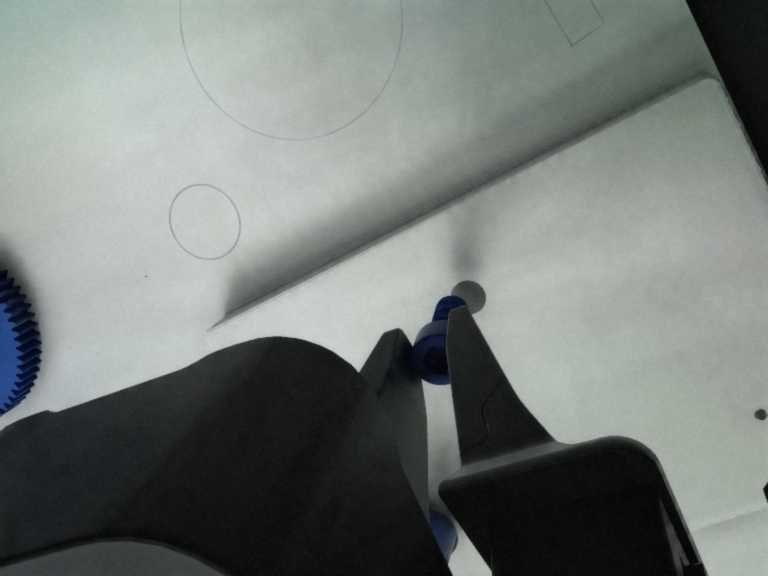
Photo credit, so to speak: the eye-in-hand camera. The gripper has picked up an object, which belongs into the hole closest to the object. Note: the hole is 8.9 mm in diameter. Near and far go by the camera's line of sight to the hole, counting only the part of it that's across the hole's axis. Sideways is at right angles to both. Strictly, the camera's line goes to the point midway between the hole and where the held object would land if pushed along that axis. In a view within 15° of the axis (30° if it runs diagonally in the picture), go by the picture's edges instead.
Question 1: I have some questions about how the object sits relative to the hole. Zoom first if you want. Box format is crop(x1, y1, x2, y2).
crop(390, 260, 510, 380)
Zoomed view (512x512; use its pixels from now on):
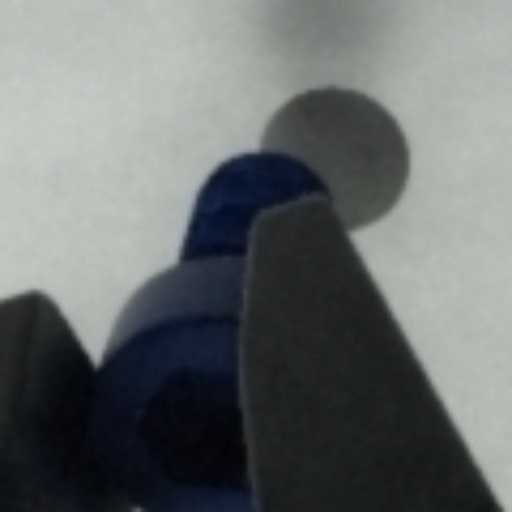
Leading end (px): (265, 212)
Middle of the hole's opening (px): (334, 159)
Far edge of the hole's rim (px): (301, 221)
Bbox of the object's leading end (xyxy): [196, 148, 335, 275]
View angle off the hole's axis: 20°
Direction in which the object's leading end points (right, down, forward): [0.18, -0.36, 0.91]
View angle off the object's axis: 24°
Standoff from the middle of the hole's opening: 8 mm
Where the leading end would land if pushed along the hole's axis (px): (288, 169)

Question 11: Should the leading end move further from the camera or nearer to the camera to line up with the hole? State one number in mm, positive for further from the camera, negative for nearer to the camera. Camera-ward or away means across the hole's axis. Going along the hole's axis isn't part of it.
-2

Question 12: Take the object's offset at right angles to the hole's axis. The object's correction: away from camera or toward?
Toward the camera.

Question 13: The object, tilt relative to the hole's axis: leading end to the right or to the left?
Left

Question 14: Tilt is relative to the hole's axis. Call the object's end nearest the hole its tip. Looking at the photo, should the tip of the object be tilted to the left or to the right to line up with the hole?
To the right.

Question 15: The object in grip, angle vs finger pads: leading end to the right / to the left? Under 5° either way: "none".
none

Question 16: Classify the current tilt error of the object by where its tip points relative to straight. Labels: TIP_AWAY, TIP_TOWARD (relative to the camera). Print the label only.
TIP_TOWARD

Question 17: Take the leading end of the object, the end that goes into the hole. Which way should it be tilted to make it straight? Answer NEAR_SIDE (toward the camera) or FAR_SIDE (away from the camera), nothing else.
FAR_SIDE
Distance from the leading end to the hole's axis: 3 mm
